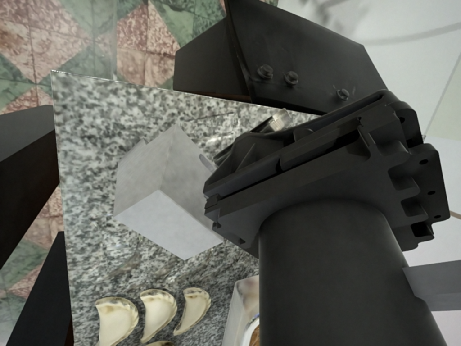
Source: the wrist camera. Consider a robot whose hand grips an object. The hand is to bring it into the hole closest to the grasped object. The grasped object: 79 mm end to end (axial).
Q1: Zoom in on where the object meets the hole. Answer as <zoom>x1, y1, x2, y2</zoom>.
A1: <zoom>150, 100, 300, 250</zoom>
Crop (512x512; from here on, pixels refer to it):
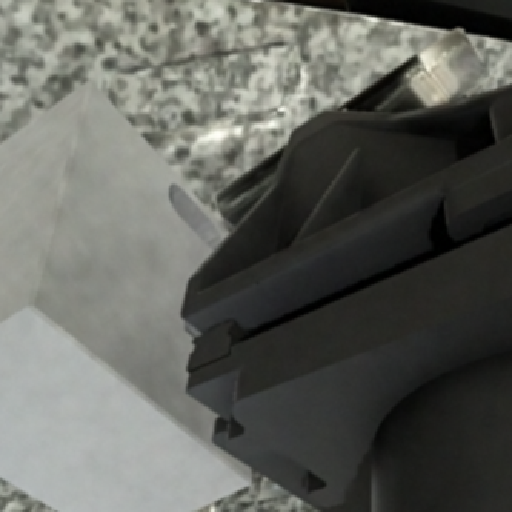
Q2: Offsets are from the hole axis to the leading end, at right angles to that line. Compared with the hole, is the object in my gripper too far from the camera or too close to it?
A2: It's too close to the camera.
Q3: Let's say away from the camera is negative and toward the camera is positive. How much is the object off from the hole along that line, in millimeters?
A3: +6.4 mm
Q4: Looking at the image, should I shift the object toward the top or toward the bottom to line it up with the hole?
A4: Shift it toward the top of the image.
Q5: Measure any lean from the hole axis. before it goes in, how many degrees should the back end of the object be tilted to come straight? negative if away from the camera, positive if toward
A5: -6°
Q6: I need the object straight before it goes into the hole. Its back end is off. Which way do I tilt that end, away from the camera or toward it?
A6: Away from the camera.
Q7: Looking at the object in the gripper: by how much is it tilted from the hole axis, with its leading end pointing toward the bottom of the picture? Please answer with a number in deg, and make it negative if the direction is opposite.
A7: 3
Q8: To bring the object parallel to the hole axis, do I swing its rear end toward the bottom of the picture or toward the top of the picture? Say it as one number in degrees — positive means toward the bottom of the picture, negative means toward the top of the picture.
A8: 3
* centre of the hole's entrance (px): [197, 219]
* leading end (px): [240, 223]
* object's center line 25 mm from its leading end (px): [309, 177]
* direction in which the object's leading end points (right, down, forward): [-0.78, 0.49, 0.38]
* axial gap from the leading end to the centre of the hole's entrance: 13.1 mm
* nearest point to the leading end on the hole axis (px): [232, 198]
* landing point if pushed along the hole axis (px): [204, 245]
